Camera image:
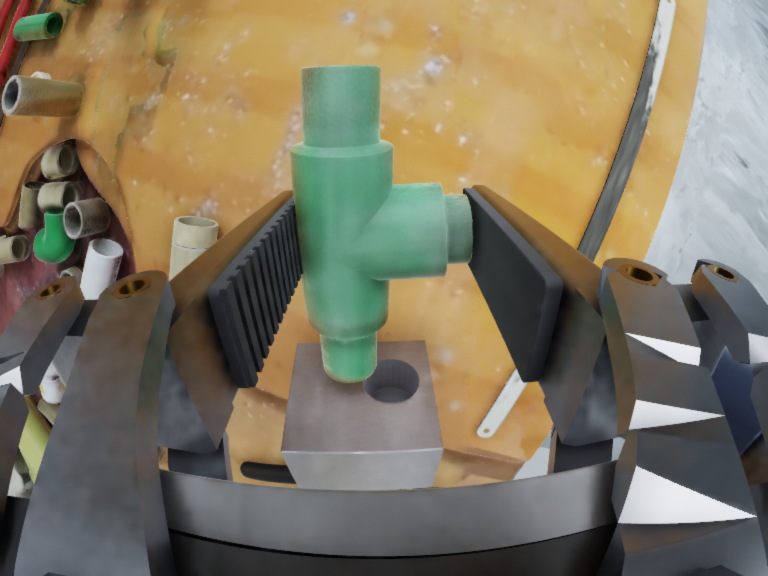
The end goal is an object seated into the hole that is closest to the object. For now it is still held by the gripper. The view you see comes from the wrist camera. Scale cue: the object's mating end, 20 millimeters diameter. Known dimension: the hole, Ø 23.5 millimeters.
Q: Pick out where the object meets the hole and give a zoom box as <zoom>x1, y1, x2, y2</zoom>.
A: <zoom>190, 170, 470, 450</zoom>
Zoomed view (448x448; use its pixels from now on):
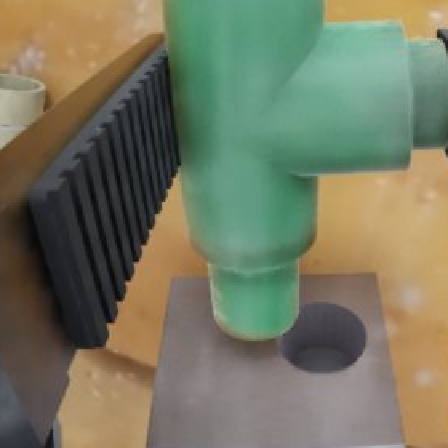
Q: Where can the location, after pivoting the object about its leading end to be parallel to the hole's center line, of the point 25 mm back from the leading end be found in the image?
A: (249, 231)
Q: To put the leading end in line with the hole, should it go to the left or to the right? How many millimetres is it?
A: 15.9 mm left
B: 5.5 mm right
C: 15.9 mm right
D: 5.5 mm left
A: C
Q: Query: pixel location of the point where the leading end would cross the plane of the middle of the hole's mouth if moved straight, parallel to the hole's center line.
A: (260, 351)
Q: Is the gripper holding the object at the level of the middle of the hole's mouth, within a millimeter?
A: no
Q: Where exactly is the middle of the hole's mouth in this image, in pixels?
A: (321, 336)
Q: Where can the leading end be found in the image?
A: (256, 310)
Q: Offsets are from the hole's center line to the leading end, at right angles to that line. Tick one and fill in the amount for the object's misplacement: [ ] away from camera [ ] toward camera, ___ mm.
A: Toward camera, 4.3 mm
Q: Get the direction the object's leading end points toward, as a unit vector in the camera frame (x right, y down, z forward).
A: [-0.01, 0.83, 0.56]
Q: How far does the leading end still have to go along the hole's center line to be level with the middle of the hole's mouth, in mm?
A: 16.2 mm
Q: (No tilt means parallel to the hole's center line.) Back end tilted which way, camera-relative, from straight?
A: Away from the camera.
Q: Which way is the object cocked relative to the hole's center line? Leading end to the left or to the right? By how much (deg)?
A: left, 1°
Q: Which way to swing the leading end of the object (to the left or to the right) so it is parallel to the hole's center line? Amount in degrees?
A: right, 1°
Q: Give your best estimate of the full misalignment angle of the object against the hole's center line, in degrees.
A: 4°
